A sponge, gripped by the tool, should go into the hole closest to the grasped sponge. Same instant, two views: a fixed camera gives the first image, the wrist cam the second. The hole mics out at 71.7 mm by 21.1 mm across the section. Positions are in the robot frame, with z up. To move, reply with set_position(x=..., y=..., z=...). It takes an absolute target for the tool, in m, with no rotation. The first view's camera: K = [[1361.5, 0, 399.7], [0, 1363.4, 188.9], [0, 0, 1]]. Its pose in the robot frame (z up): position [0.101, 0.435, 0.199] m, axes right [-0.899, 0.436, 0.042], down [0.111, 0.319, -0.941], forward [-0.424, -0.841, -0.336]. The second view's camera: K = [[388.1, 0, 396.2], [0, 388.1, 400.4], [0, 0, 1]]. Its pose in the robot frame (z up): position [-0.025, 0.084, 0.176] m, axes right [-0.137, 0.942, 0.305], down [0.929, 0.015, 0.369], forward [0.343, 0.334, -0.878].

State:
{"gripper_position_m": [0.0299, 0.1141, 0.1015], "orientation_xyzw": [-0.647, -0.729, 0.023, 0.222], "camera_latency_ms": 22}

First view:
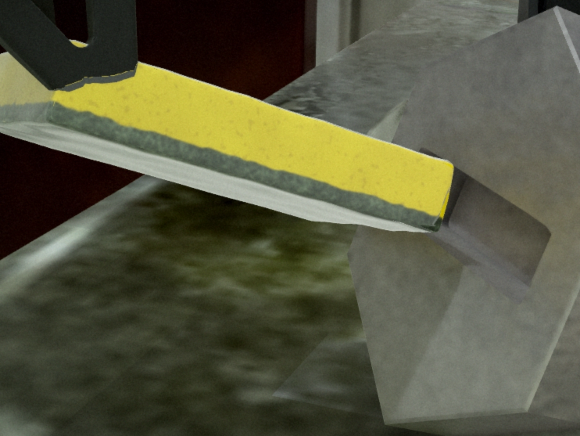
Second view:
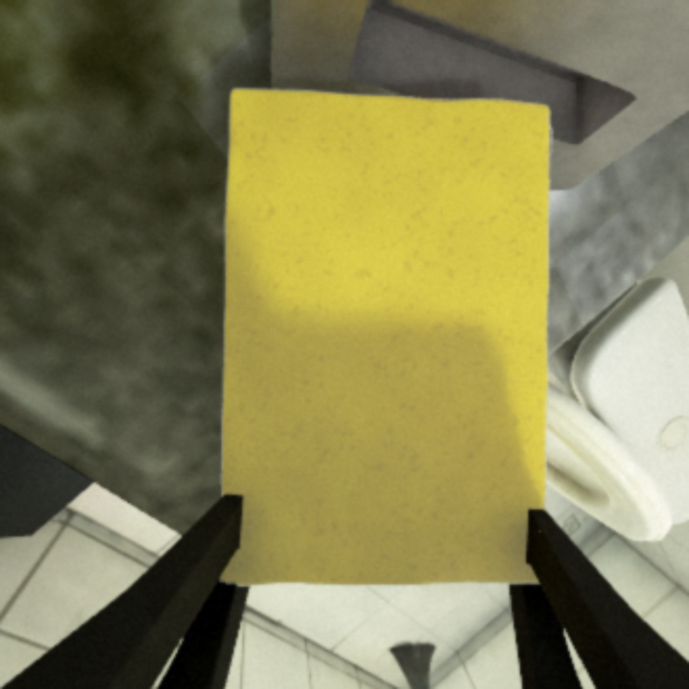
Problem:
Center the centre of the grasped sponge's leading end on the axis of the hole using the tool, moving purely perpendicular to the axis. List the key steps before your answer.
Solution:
Now at [0.0299, 0.1141, 0.1015]
Move by [-0.0019, 0.0259, 0.0047]
x: 0.0299 - 0.0019 = 0.0280
y: 0.1141 + 0.0259 = 0.1400
z: 0.1015 + 0.0047 = 0.1062
Answer: set_position(x=0.0280, y=0.1400, z=0.1062)
